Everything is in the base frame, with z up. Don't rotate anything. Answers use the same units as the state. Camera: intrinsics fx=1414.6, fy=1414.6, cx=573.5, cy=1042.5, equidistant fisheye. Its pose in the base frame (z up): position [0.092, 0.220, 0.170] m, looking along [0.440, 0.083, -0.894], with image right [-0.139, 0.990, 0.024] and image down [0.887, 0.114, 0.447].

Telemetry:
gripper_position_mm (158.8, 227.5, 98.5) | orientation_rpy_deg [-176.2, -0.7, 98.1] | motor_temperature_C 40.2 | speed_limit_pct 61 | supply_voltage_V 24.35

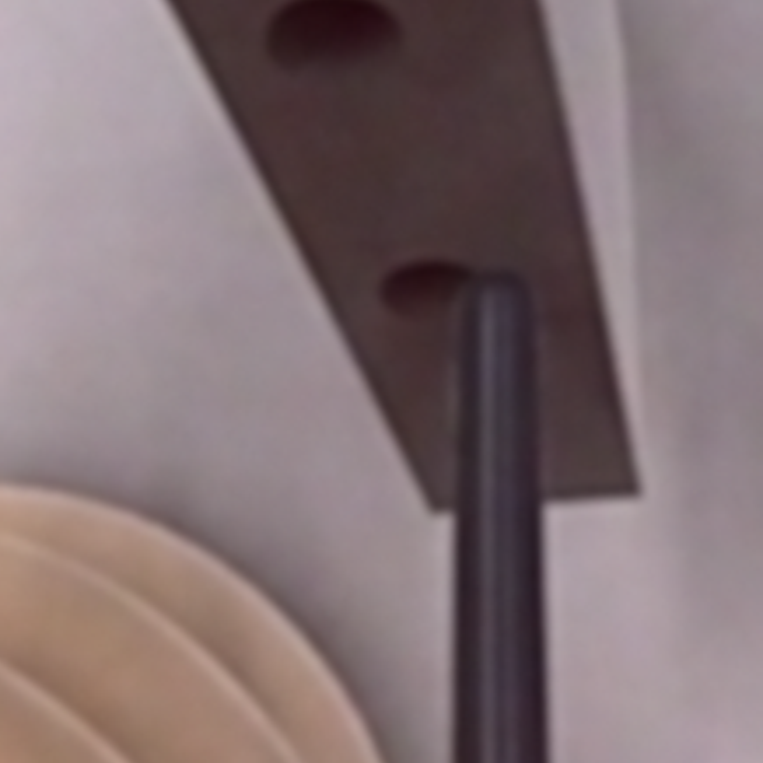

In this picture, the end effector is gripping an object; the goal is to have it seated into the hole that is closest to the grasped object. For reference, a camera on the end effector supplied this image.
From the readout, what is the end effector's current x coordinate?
158.8 mm

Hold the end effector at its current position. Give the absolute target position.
(158.8, 227.5, 98.5)

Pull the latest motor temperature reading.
40.2 C
